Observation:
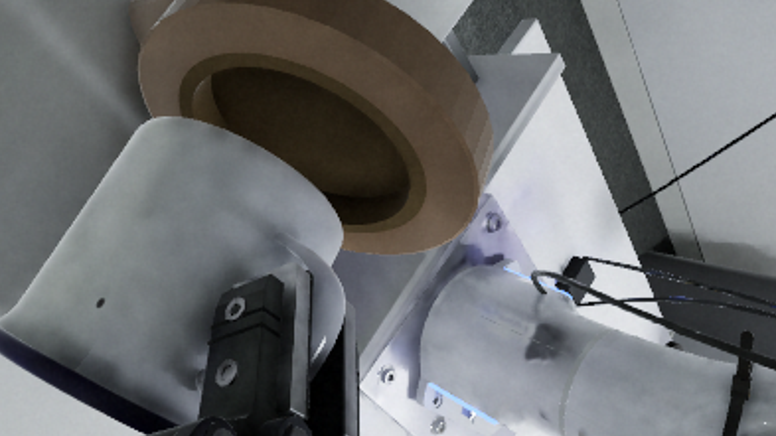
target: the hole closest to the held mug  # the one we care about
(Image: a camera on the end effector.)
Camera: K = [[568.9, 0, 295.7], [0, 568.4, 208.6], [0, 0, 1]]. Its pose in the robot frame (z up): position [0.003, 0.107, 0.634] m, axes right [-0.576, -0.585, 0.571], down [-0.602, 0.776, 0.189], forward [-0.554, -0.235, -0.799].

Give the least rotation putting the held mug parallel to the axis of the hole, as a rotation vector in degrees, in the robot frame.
[6, 1, -3]

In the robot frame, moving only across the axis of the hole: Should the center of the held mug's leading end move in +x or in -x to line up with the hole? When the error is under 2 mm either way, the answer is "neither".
-x

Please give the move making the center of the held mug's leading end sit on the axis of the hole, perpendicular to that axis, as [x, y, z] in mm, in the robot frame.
[-4.9, -3.6, 12.8]

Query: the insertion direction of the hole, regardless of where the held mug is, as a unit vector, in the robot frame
[0.00, -0.96, -0.27]

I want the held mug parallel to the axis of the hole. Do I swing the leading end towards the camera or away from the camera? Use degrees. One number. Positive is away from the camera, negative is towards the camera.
+7

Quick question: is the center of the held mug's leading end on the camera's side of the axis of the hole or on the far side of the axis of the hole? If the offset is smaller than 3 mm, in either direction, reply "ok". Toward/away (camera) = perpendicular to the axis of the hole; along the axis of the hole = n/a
far side

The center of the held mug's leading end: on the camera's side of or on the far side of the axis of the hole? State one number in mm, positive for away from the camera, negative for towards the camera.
+8
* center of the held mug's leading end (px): (244, 182)
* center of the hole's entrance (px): (296, 156)
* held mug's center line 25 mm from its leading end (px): (210, 242)
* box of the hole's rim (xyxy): [192, 66, 410, 224]
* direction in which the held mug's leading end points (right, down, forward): [0.44, -0.83, 0.33]
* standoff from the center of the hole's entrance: 15 mm
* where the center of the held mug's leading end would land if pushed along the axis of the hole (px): (263, 151)
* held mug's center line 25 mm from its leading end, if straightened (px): (211, 240)
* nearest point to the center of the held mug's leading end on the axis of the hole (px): (278, 189)
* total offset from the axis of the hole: 14 mm
